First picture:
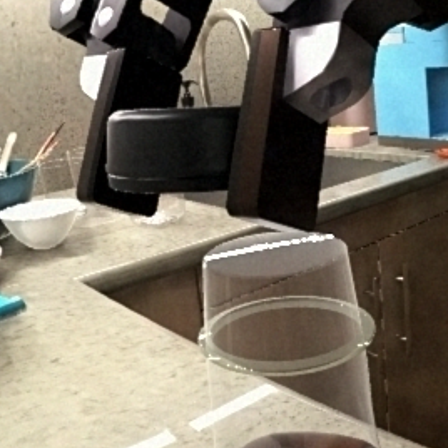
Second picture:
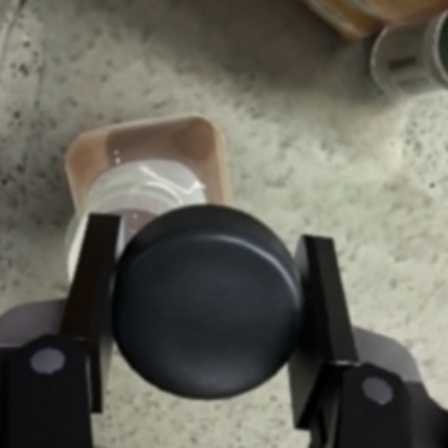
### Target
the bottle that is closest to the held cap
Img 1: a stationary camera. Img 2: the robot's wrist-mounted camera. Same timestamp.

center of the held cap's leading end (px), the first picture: [198, 181]
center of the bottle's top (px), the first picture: [274, 250]
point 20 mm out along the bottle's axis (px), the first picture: [265, 158]
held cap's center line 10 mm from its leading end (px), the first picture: [195, 136]
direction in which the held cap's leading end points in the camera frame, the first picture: [0.03, 1.00, 0.05]
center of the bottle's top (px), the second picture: [131, 271]
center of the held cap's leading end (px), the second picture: [205, 290]
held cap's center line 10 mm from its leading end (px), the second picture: [206, 310]
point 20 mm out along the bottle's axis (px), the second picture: [122, 298]
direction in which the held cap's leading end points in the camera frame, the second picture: [-0.03, -0.43, 0.90]
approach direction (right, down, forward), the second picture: [-0.03, -0.34, 0.94]
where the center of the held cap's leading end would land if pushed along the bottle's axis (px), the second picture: [203, 271]
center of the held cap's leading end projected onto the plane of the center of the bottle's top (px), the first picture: [205, 245]
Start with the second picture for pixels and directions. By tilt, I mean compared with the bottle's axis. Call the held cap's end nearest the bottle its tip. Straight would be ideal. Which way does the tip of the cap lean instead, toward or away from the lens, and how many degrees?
Toward the lens, 6°
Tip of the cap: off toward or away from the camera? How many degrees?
Toward, 6°
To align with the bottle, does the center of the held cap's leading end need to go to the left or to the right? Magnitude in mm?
18 mm left
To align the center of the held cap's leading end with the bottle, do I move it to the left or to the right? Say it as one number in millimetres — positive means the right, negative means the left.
-18
